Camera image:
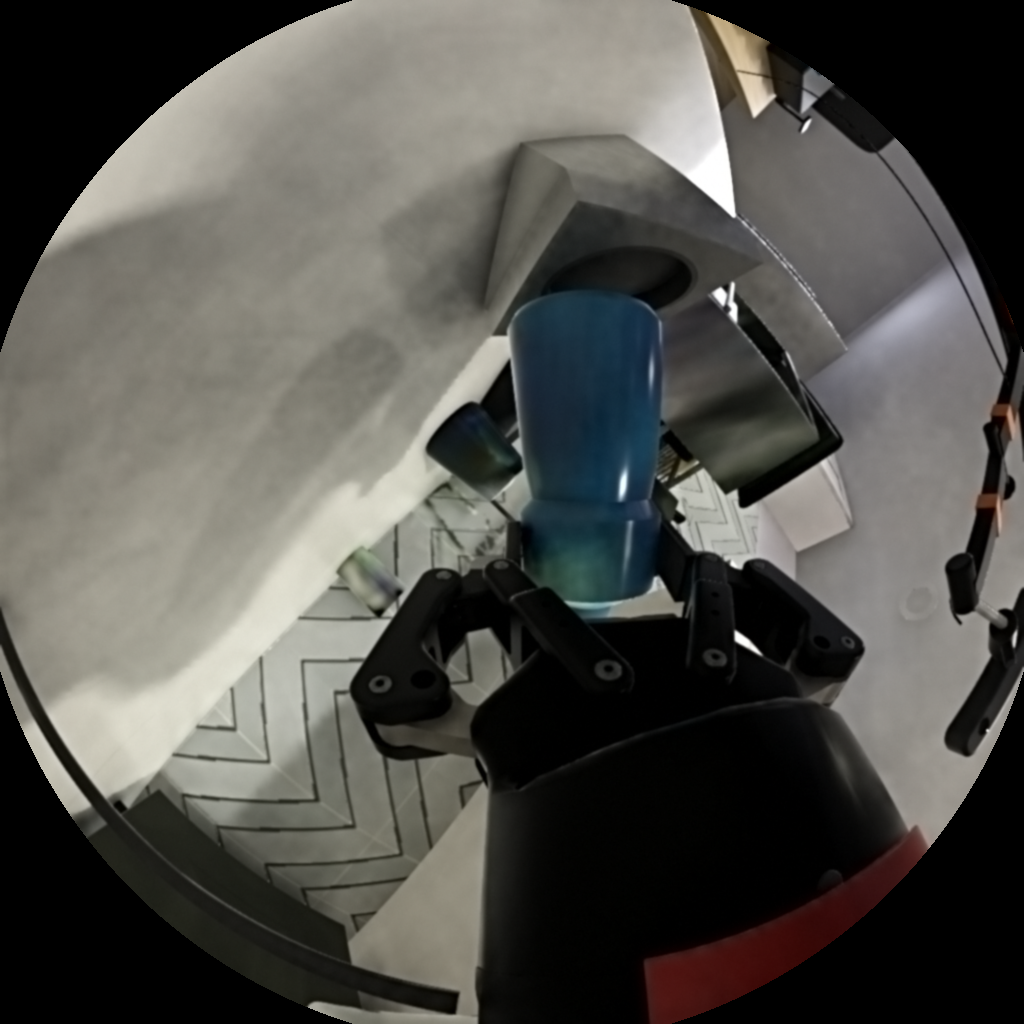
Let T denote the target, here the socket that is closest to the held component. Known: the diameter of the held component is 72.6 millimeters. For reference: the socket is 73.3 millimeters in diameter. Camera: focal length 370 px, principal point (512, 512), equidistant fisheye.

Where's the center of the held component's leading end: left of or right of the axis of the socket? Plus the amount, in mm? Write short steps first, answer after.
Leading end at (584, 321), socket at (620, 290)
Gap along the axis ≈ 15.9 mm
Pushed straight in, it lands at (578, 293)
Its miss has a component of 41.7 px left
Scale that way ≈ 2.03 px/mm
Offset = 41.7 / 2.03 = 20.5 mm
Final answer: Left, 20.5 mm
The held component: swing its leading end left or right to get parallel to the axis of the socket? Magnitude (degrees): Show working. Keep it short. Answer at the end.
Leading end at (584, 321)
50 mm back along its center line: (589, 424)
If it were straight, that would be at (604, 423)
The difference has a component of 14.8 px left
At about 2.2 px/mm, that's 14.8 / 2.2 = 6.7 mm
Its back end leans asin(6.7 / 50) = 8° that way, so its leading end points right
Final answer: Left, 8°
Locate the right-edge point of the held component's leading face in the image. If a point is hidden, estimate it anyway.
(657, 318)
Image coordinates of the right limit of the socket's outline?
(691, 281)
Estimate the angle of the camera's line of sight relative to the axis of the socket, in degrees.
63°
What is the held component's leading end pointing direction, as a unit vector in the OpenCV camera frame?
[-0.02, -0.99, -0.11]
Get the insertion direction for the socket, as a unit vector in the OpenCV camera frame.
[-0.14, -0.99, -0.07]
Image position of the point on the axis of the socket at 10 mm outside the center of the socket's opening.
(625, 307)
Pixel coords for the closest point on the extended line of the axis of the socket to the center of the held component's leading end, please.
(627, 318)
